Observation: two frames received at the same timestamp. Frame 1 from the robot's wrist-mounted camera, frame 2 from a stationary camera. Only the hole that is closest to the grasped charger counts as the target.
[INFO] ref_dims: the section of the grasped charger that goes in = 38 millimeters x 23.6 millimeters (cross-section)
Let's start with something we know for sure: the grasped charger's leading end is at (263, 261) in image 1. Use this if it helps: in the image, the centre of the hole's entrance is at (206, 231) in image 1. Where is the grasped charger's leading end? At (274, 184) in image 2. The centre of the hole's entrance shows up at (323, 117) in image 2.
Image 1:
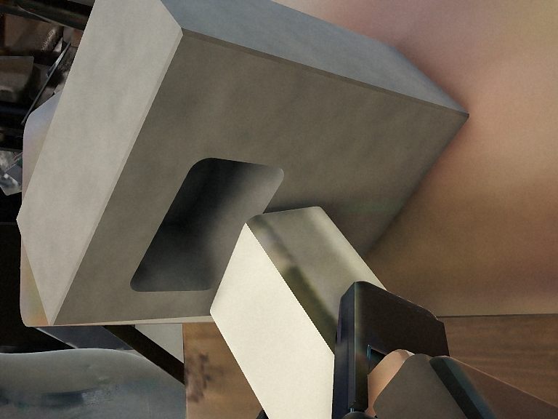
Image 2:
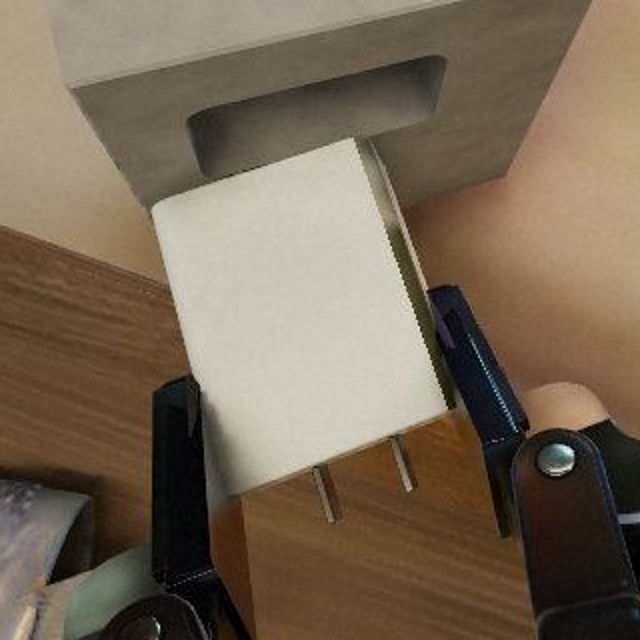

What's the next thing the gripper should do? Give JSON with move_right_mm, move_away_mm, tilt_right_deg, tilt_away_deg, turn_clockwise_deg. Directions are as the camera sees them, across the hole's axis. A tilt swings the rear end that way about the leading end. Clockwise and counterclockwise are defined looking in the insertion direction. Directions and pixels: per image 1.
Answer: {"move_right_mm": -7.9, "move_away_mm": -22.6, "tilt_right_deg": -1, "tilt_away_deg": -1, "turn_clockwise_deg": 12}
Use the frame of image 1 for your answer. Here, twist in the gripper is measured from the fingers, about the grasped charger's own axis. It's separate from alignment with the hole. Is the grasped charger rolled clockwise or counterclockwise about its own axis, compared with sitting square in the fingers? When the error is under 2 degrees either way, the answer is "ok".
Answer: Counterclockwise
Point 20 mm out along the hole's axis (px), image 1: (244, 296)
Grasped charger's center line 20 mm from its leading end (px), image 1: (302, 321)
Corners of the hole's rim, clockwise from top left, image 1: (195, 155), (290, 168), (215, 290), (124, 292)
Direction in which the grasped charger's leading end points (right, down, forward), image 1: [-0.48, -0.66, 0.57]
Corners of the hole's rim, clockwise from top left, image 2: (178, 115), (450, 48), (433, 118), (204, 181)
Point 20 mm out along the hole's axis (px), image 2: (362, 231)
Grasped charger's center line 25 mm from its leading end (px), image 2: (314, 317)
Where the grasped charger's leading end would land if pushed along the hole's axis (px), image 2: (274, 182)
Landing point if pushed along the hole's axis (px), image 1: (263, 260)
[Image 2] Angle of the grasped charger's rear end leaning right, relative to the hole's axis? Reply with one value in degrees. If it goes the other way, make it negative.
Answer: 0
